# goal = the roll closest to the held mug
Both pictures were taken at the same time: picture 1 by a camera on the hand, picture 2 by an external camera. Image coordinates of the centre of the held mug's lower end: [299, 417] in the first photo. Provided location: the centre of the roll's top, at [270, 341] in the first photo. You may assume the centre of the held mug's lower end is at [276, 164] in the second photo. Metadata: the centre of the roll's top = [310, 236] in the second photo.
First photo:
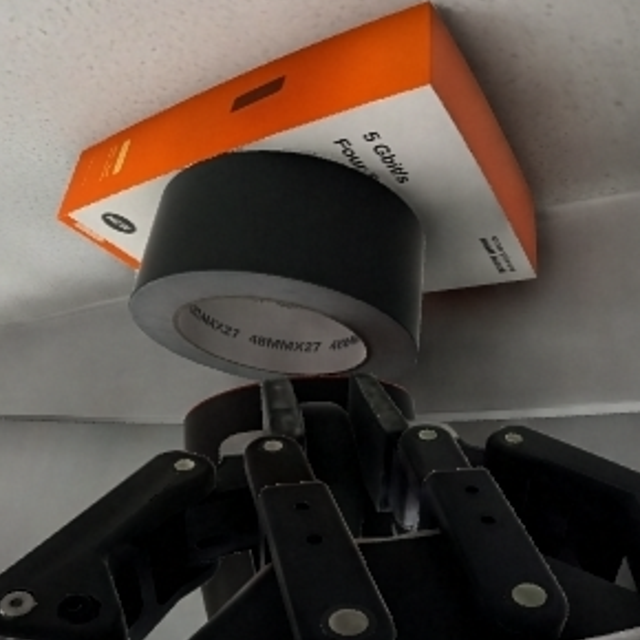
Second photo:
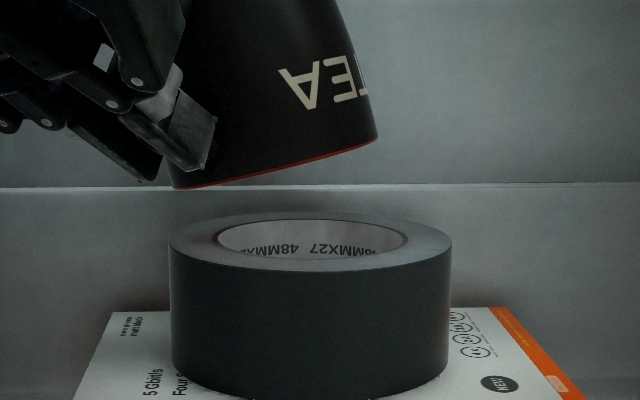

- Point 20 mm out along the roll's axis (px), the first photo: [262, 388]
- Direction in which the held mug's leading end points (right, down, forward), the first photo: [-0.04, -0.90, 0.44]
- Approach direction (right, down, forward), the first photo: [0.20, -0.91, 0.35]
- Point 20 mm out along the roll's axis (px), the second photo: [310, 189]
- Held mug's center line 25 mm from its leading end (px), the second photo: [261, 106]
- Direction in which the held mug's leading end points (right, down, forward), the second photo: [0.24, 0.97, 0.10]
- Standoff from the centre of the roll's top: 29.1 mm
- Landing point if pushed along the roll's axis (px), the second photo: [276, 233]
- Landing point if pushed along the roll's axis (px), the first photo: [310, 347]
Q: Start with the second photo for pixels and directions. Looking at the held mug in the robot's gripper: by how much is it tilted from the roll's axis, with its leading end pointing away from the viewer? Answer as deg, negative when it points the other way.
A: -4
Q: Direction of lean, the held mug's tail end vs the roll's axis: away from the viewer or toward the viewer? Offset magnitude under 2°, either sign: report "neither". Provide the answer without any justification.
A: Away
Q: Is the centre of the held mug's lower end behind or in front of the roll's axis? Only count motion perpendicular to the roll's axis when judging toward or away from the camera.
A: Behind
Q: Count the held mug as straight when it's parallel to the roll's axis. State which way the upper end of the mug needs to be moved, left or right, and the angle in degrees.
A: Right, 14 degrees
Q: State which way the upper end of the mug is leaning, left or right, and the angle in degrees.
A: Left, 14 degrees
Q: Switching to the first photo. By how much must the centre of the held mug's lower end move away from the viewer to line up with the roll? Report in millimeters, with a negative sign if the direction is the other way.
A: 1.6
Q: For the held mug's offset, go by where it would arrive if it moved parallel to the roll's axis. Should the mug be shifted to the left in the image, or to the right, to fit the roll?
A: It should be shifted to the left.
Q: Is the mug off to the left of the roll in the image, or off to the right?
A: It's off to the right.
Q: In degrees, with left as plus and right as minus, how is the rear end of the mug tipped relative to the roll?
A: -14°
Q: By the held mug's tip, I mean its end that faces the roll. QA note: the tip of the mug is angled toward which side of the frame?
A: Left
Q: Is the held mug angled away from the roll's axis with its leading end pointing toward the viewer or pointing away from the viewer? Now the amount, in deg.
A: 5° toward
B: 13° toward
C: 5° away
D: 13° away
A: C
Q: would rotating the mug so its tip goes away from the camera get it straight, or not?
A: no
